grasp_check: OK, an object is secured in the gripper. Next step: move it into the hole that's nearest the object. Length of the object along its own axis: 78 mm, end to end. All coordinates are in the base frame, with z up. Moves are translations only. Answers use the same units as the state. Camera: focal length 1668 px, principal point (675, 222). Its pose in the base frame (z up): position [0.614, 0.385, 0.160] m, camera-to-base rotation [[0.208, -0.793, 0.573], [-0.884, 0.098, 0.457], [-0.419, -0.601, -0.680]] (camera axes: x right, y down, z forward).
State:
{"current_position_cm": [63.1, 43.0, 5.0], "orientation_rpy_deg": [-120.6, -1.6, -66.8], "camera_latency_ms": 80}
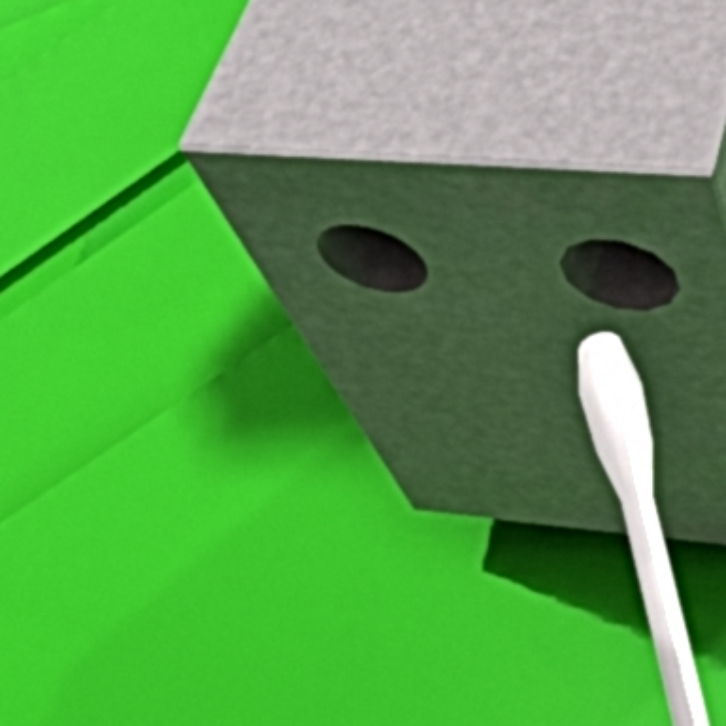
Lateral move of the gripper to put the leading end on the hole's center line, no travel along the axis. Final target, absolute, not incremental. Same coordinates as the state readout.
[63.1, 43.0, 5.0]
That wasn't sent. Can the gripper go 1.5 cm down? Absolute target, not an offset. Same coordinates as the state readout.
[63.1, 43.0, 3.5]
